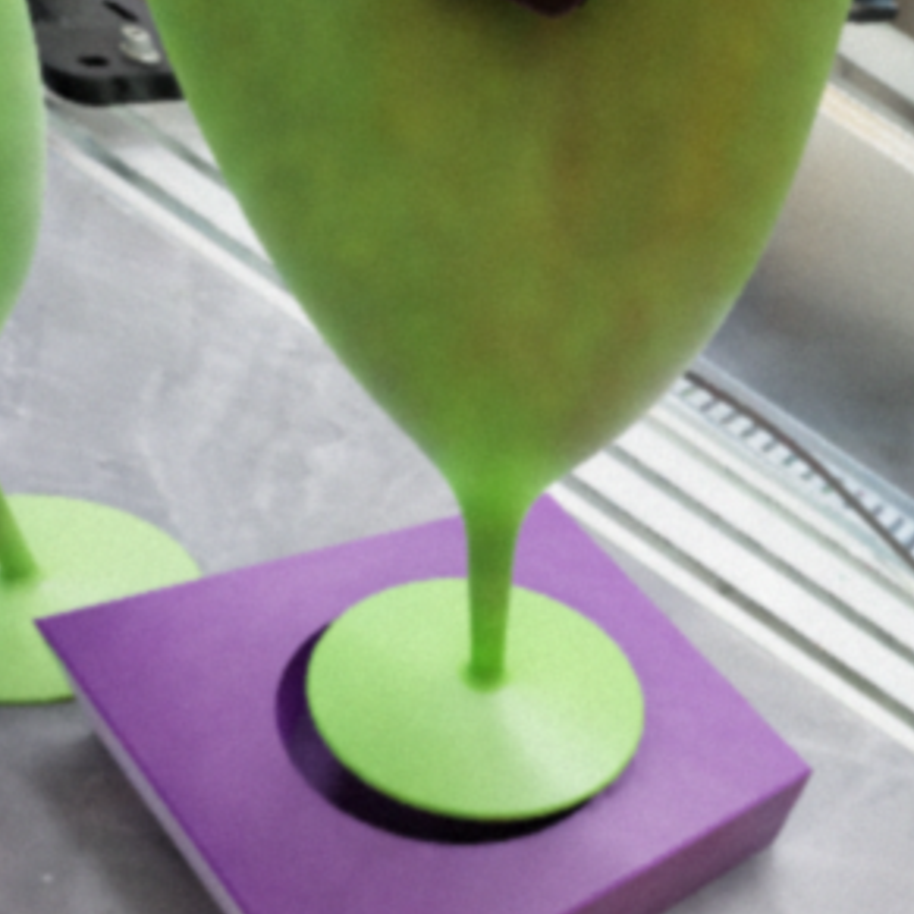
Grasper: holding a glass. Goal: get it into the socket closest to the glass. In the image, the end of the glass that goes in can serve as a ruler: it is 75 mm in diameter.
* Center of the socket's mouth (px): [461, 709]
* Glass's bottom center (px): [486, 693]
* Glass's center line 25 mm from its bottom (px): [489, 612]
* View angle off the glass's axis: 43°
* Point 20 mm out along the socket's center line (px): [460, 647]
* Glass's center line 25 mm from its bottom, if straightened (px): [488, 613]
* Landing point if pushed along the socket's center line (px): [486, 699]
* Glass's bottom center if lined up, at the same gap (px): [460, 703]
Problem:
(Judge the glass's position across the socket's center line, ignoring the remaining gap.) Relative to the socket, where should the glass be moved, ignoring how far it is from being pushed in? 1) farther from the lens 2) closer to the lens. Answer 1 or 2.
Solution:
2
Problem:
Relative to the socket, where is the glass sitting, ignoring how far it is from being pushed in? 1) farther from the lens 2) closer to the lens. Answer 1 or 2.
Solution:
1
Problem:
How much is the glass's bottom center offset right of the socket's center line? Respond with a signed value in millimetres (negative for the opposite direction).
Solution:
5.7
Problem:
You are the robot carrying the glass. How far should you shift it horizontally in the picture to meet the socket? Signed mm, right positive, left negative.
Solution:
-5.7 mm
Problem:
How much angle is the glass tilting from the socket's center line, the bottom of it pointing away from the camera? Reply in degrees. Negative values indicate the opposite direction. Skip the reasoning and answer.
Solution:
-1
